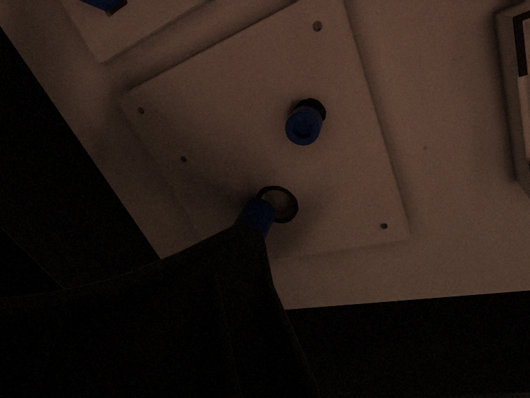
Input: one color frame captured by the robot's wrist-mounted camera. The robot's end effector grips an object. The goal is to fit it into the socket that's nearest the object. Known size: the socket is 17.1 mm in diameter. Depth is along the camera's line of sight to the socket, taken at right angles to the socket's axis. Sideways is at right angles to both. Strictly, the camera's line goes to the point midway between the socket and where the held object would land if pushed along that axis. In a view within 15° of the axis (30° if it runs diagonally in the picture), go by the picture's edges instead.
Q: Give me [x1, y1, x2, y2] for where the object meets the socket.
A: [220, 150, 330, 260]
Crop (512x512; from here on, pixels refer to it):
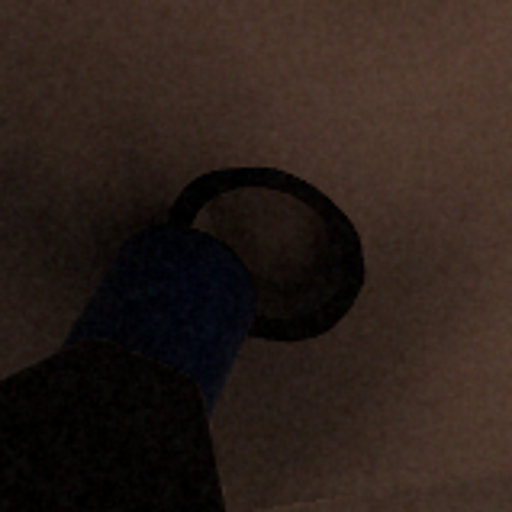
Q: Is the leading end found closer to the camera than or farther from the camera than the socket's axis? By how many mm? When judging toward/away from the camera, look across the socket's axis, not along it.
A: Farther, 4.9 mm
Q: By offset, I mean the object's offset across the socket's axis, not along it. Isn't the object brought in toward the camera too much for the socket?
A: No
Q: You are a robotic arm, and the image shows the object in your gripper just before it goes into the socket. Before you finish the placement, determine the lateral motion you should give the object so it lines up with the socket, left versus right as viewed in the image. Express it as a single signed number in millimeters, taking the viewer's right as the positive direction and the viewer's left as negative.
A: +6.1 mm
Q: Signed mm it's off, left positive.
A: 6.1 mm
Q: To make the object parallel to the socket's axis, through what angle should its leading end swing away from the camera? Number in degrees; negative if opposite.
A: -1
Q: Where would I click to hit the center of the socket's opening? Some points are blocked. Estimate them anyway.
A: (264, 257)
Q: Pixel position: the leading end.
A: (184, 287)
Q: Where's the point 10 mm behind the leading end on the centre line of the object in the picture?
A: (156, 341)
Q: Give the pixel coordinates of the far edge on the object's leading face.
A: (158, 340)
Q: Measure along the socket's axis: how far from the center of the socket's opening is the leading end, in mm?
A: 4.9 mm
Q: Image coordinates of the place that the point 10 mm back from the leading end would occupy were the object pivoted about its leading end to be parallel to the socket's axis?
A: (155, 341)
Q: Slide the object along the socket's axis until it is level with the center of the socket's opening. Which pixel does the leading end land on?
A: (197, 263)
